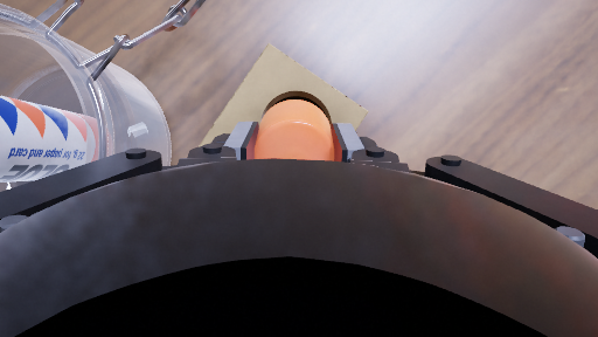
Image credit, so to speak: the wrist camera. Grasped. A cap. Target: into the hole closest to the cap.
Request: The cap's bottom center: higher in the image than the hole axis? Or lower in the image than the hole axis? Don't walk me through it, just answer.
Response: Lower

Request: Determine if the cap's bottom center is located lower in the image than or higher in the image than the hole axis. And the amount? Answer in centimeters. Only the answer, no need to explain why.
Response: Lower, 0.4 cm

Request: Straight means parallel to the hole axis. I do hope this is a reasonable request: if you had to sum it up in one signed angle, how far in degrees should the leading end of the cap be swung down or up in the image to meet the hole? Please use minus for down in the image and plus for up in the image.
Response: -22°

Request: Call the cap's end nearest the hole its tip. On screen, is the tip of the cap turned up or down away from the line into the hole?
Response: up
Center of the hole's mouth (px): (296, 126)
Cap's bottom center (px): (294, 135)
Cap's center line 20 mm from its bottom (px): (294, 154)
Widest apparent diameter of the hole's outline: 72 px
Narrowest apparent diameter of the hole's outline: 71 px
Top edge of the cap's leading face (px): (294, 99)
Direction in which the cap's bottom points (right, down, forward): [0.00, -0.39, 0.92]

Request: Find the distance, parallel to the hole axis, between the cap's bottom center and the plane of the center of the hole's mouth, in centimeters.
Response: Can't tell exactly from nearly end-on: about 0.2 to 2.1 cm. A side view would settle it.
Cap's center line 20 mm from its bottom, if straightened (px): (294, 131)
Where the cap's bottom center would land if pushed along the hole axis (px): (294, 136)
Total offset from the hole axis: 0.4 cm
